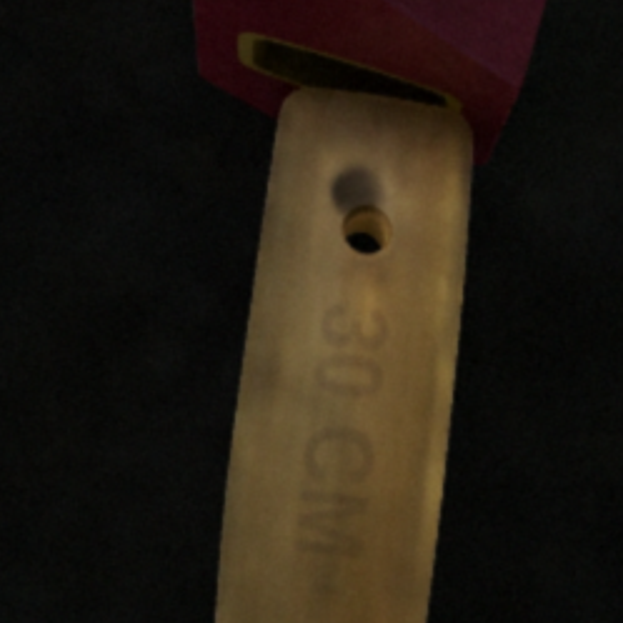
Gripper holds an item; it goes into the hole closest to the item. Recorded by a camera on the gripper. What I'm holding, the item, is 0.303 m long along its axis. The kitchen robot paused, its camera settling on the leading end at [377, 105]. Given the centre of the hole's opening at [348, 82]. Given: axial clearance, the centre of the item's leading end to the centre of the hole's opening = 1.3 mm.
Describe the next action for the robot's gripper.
Tilt the item's tail end 9.7° to the left, pivoting on its leading end. Move the item 5 mm to the left and 1 mm toward the viewer. Then guide it straight in.

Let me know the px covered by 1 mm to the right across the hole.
7.7

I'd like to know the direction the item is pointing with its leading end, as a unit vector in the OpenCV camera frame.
[0.10, -0.94, 0.32]

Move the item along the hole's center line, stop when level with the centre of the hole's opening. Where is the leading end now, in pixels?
[380, 96]
